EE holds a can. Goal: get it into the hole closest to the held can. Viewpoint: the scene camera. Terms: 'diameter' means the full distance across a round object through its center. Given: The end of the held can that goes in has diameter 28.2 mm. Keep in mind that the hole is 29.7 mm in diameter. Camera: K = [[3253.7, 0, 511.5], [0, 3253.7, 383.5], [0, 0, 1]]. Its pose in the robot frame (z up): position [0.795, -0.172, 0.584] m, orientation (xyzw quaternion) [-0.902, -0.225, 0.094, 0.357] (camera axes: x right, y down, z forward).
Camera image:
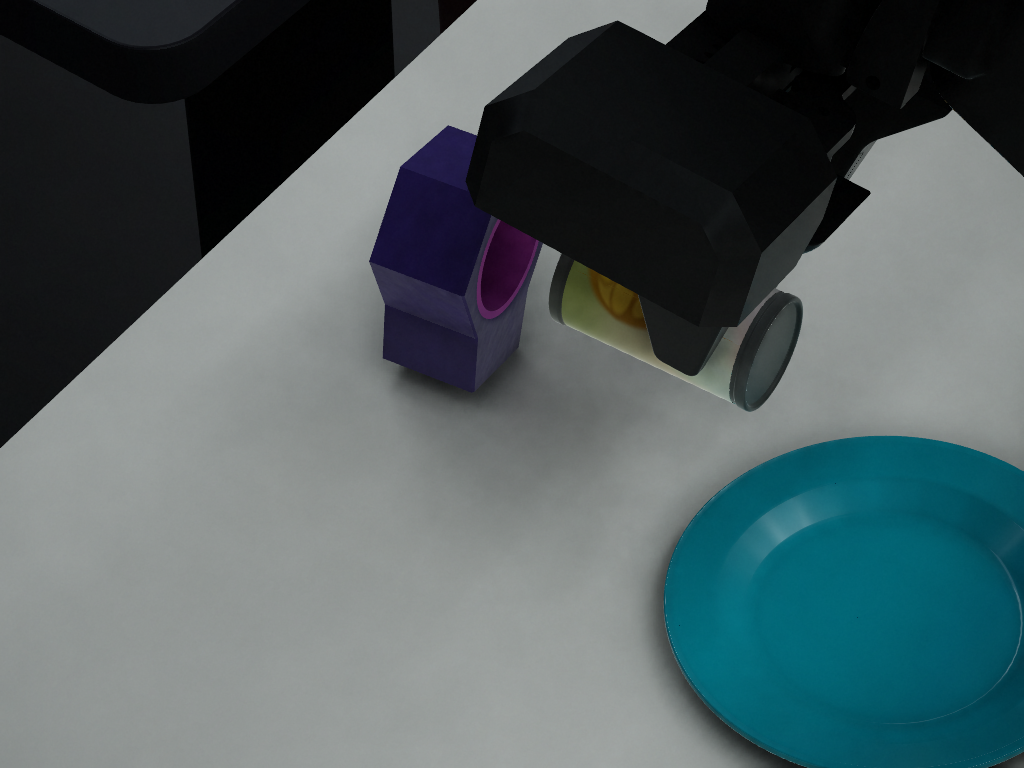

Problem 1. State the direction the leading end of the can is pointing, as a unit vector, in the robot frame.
[-1.00, 0.06, 0.02]
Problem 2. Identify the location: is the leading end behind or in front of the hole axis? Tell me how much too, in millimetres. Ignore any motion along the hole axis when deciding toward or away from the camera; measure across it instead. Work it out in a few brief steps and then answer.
Leading end at (579, 265), hole at (510, 252)
Gap along the axis ≈ 22.9 mm
Pushed straight in, it lands at (490, 232)
Its miss has a component of 25.0 px toward the viewer
Scale that way ≈ 1.49 px/mm
Offset = 25.0 / 1.49 = 16.8 mm
=> In front, 16.8 mm
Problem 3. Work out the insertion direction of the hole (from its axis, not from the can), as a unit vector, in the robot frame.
[-1.00, 0.00, 0.00]
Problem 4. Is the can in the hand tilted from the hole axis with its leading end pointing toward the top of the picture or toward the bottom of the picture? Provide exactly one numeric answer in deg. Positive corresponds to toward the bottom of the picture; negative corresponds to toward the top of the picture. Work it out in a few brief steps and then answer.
Leading end at (579, 265)
50 mm back along its center line: (771, 349)
If it were straight, that would be at (777, 338)
The difference has a component of 12.9 px toward the bottom of the picture
At about 4.47 px/mm, that's 12.9 / 4.47 = 2.9 mm
Its tail end leans asin(2.9 / 50) = 3° that way, so its leading end points toward the top of the picture
=> -3
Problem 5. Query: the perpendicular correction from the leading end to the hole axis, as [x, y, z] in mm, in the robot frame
[0.0, 9.2, -14.3]
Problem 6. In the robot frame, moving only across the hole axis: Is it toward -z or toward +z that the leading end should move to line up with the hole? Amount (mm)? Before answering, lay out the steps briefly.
Move toward the bottom of the picture ≈ 2.7 mm, along [0.00, -0.74, -0.67]
Move away from the viewer ≈ 16.8 mm, along [0.00, 0.67, -0.74]
z: 2.7 × -0.67 + 16.8 × -0.74 = -14.2 mm
=> -z, 14.2 mm
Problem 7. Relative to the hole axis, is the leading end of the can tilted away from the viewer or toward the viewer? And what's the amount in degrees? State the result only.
Away, 1°
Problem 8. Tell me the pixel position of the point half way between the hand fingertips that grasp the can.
(706, 329)
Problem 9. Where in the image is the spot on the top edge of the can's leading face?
(603, 208)
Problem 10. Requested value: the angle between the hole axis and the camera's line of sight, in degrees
70°
